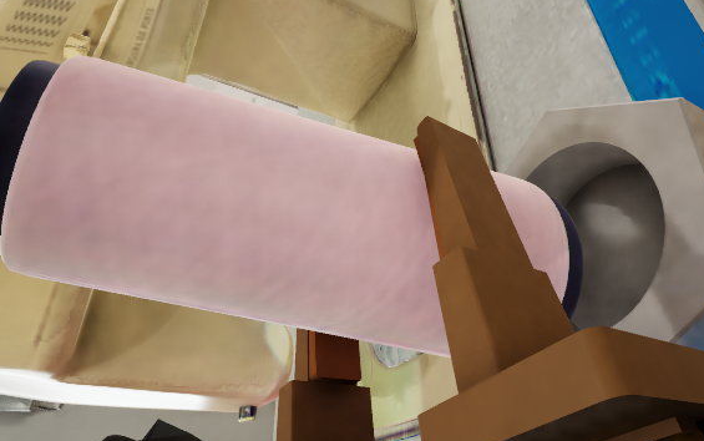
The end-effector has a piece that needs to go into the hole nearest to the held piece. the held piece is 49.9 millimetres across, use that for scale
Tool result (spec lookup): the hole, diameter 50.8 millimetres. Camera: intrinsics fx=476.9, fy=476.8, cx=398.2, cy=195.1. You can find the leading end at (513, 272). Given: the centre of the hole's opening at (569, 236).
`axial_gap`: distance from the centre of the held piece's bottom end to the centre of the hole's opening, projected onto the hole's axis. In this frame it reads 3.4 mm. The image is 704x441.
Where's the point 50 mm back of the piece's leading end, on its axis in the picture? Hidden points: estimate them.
(353, 234)
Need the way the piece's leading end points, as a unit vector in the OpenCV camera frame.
[0.85, 0.25, 0.47]
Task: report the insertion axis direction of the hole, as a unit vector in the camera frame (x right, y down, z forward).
[0.85, 0.24, 0.46]
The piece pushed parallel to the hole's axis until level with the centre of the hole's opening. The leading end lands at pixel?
(522, 274)
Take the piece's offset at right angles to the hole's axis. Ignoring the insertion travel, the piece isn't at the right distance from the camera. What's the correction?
Bring it closer to the camera.
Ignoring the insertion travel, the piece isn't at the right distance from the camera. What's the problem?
It's too far from the camera.
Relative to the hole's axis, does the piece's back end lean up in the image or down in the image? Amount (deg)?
Up, 0.5°
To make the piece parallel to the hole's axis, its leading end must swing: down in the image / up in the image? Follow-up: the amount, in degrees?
Up, 0.5°
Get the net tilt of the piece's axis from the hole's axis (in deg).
0.6°
